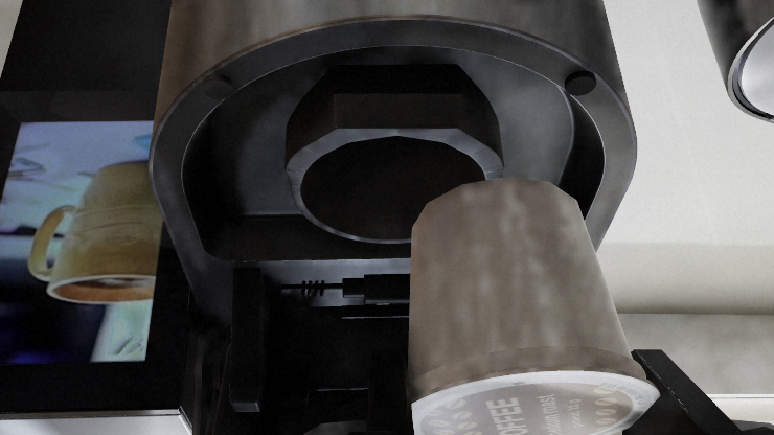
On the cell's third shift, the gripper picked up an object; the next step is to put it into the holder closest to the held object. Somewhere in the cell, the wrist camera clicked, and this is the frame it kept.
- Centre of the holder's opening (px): (393, 191)
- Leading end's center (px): (495, 221)
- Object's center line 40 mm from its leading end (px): (522, 397)
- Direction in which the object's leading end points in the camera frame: [-0.07, -0.86, 0.50]
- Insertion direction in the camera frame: [-0.04, -0.85, 0.53]
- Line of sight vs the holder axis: 55.6°
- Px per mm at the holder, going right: 4.0
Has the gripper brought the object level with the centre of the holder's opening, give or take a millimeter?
No
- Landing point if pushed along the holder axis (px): (485, 150)
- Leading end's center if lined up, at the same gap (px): (397, 260)
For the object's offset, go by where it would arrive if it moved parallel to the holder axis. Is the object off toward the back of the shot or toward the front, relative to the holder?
Toward the front
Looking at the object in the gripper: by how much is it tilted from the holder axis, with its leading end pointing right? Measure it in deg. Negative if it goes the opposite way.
-1.3
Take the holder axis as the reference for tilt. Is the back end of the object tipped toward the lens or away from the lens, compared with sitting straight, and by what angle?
Away from the lens, 1.8°
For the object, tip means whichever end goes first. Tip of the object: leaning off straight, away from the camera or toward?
Toward
